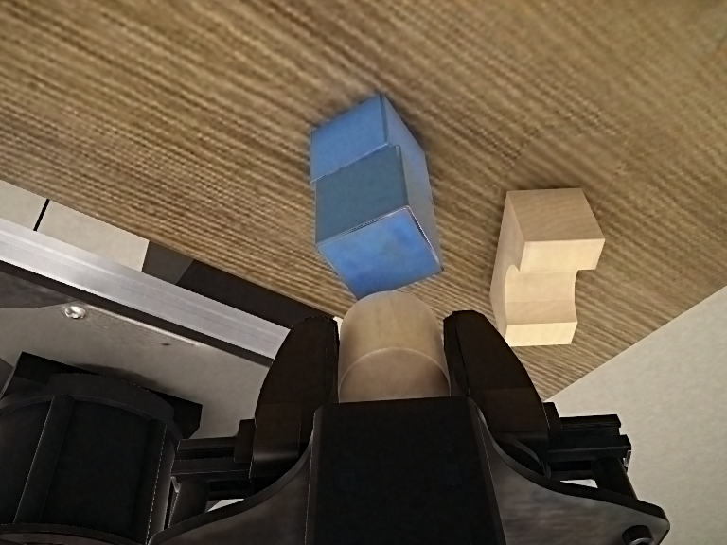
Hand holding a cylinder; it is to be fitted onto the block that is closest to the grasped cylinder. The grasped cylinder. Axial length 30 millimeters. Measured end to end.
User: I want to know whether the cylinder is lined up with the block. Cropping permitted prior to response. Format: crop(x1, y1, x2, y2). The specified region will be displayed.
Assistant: crop(190, 145, 590, 545)
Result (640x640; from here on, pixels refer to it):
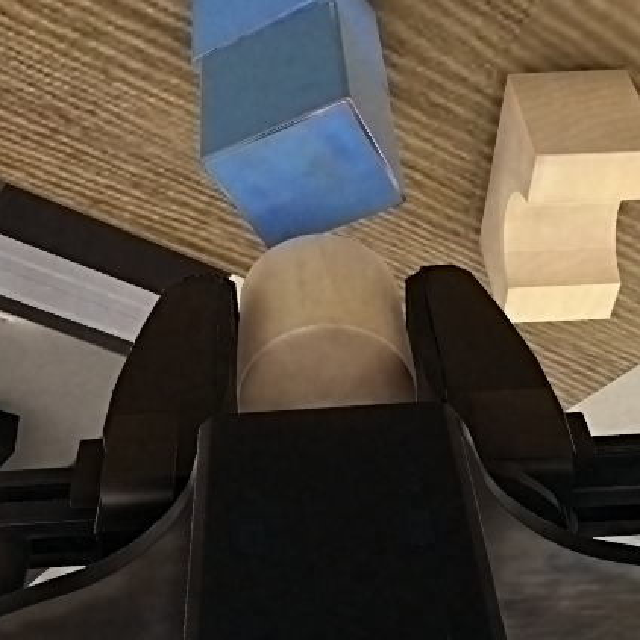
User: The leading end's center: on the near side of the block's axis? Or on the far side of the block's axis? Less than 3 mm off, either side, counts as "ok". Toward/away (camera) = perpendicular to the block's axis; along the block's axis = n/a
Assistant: far side
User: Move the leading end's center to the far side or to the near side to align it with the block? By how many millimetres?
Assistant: 16.2 mm to the near side
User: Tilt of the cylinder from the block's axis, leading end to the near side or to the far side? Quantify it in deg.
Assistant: 20 deg to the far side
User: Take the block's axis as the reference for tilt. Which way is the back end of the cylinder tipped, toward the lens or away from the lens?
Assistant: Toward the lens
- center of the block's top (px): (307, 182)
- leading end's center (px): (319, 302)
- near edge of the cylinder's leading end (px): (313, 232)
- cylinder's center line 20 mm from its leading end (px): (324, 366)
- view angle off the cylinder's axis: 32 deg
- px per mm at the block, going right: 5.5
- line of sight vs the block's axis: 45 deg
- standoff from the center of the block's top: 15.4 mm
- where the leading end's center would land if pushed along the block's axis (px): (313, 240)
